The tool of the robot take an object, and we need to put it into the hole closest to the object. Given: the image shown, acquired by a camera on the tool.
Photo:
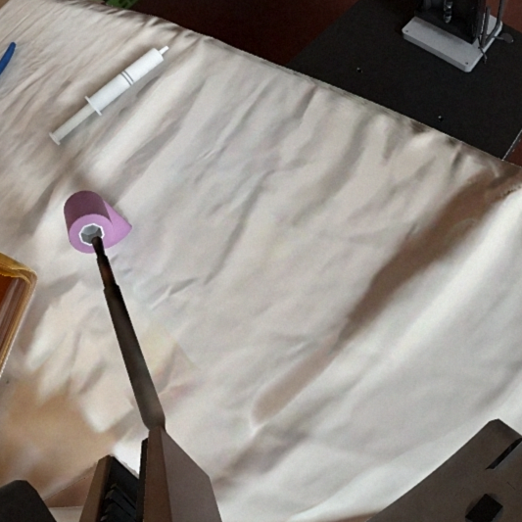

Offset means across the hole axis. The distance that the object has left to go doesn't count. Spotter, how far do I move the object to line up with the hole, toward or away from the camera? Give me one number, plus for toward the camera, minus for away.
+2.3 mm
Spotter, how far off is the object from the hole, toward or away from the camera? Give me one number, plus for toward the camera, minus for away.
-2.3 mm
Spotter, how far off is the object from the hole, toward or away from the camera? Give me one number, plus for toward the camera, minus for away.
-2.3 mm
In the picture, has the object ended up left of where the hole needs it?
No
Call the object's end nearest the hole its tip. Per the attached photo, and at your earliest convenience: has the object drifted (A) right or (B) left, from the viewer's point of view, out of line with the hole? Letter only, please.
A
